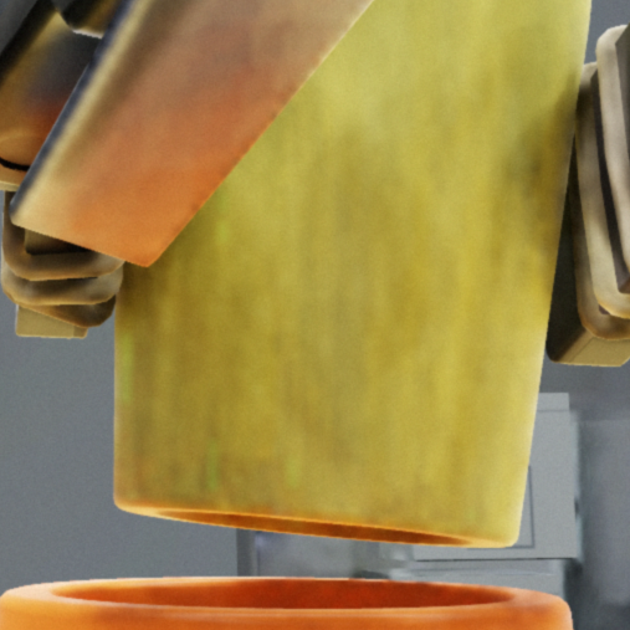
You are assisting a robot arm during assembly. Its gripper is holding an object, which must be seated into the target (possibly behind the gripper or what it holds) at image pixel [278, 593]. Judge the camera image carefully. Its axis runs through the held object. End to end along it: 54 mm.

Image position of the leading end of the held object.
[311, 528]
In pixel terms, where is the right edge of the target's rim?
[510, 594]
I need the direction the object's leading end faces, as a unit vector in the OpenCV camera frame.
[-0.10, 0.97, -0.20]
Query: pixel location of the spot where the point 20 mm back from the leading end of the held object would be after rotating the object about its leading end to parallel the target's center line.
[305, 309]
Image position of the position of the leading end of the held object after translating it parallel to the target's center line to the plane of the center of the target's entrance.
[313, 590]
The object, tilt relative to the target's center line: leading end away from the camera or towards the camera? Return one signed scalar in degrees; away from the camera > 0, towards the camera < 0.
-4
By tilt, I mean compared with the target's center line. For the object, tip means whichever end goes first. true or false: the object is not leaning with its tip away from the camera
true
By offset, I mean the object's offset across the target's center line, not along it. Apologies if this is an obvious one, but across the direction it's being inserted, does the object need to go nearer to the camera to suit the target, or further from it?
nearer
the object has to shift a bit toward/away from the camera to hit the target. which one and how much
toward, 4.3 mm
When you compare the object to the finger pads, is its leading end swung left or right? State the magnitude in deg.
3° left
